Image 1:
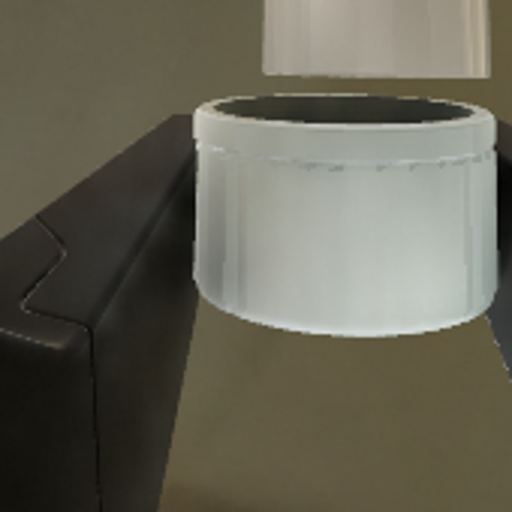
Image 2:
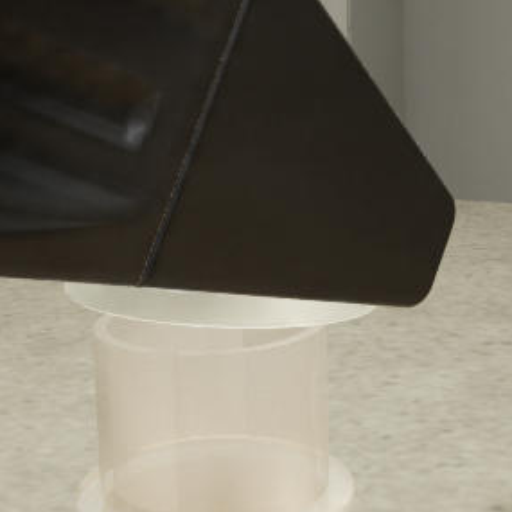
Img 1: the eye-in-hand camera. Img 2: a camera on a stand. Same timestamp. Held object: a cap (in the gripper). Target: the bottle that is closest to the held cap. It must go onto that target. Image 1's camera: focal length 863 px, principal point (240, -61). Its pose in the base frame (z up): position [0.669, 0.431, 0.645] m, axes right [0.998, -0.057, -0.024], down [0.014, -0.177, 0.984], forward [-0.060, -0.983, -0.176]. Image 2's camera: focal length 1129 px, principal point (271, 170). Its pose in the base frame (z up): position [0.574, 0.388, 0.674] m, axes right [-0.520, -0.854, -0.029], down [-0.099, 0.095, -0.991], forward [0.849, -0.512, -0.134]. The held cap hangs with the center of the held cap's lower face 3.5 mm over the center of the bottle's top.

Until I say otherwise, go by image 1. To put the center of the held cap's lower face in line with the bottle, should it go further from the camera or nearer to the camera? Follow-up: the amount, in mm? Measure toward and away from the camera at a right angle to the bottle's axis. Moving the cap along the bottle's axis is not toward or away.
further, 0.6 mm
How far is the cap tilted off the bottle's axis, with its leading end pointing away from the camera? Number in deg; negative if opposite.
-5.5
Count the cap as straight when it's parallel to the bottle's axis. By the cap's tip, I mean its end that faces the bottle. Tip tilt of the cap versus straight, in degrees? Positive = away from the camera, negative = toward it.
-5.5°
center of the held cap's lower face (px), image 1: (341, 107)
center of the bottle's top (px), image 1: (374, 76)
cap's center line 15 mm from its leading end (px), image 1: (342, 247)
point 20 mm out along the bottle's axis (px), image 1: (375, 265)
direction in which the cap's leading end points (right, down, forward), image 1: [0.01, -1.00, 0.08]
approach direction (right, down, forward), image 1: [0.02, -0.98, 0.18]
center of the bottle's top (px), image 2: (210, 320)
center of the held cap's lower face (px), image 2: (222, 295)
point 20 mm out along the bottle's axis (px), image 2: (203, 134)
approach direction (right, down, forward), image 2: [0.03, 0.99, 0.13]
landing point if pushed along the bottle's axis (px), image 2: (224, 328)
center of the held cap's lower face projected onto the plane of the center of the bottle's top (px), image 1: (341, 75)
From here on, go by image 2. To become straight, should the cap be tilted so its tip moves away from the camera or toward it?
It should be tilted so its tip moves away from the camera.
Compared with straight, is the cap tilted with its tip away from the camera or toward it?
It's tilted with its tip toward the camera.
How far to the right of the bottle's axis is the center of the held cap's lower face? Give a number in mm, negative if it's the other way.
1.4
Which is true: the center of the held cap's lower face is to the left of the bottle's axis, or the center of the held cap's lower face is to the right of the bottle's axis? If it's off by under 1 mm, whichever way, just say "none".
right
